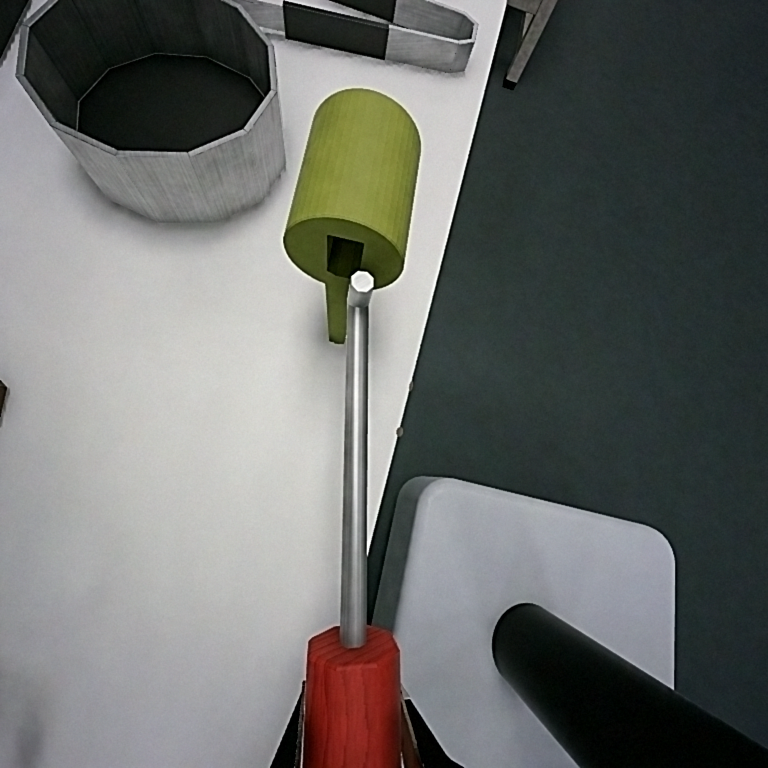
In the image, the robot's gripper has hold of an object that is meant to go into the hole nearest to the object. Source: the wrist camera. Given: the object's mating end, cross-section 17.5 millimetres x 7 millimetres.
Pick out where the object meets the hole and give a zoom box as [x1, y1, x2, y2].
[190, 180, 520, 510]
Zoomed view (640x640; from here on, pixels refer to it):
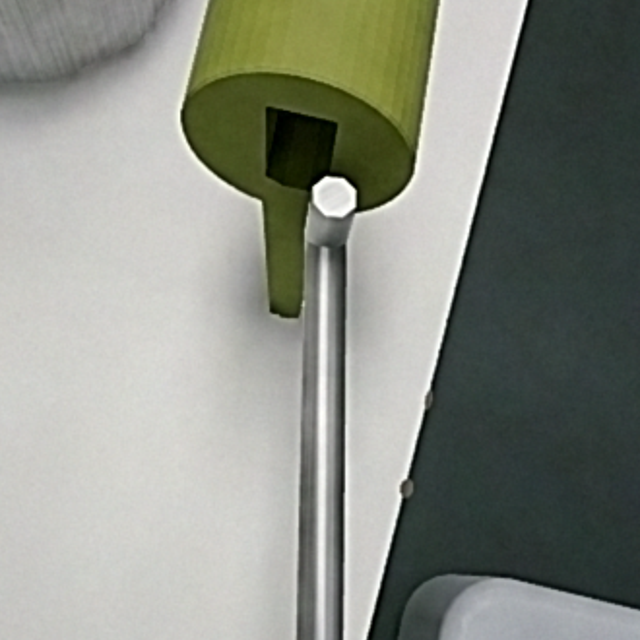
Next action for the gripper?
Swing the object's tail end 9° left, pivoting on its leading end. Shift the object 6.4 mm left and 3.3 mm towards the camera. Then slide it straight in.
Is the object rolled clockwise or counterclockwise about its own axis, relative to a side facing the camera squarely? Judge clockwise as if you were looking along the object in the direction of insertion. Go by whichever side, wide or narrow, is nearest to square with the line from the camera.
clockwise
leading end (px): (329, 203)
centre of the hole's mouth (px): (298, 154)
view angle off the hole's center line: 58°
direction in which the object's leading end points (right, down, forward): [0.00, -0.97, 0.24]
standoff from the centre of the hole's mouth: 5.7 mm
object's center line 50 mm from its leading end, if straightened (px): (275, 501)
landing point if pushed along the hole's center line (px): (334, 174)
